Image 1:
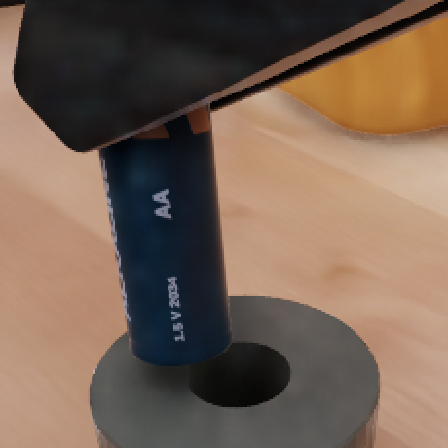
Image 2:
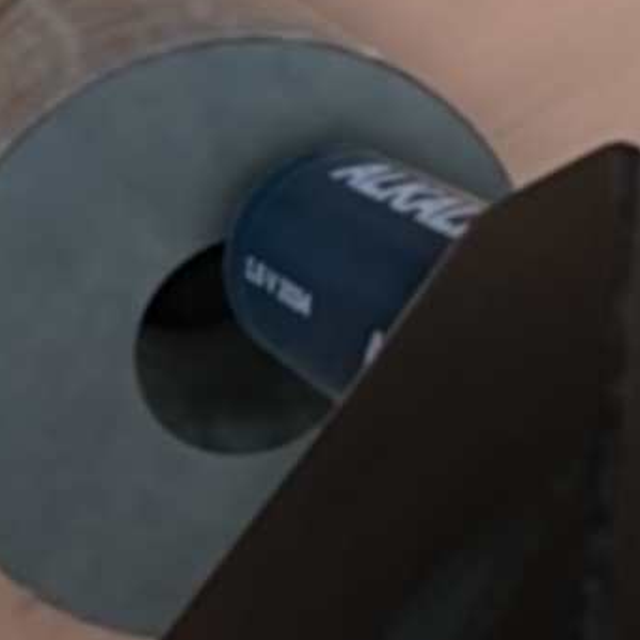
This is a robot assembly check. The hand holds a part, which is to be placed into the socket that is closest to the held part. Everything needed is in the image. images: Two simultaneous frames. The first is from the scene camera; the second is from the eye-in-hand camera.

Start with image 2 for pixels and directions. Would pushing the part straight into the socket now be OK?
No. Swing the part's back end 12 degrees left, pivoting on its leading end. Shift the part 4.4 mm left and 6.9 mm down in the image. Then guide it straight in.
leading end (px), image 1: (182, 345)
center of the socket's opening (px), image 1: (239, 373)
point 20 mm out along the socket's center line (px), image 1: (232, 254)
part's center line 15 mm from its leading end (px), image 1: (169, 245)
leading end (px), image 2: (324, 250)
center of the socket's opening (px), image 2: (250, 346)
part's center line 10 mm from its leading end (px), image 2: (394, 292)
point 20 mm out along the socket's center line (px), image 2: (313, 455)
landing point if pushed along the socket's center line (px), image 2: (313, 237)
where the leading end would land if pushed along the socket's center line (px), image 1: (184, 364)
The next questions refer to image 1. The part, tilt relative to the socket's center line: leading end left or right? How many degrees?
1 degree right
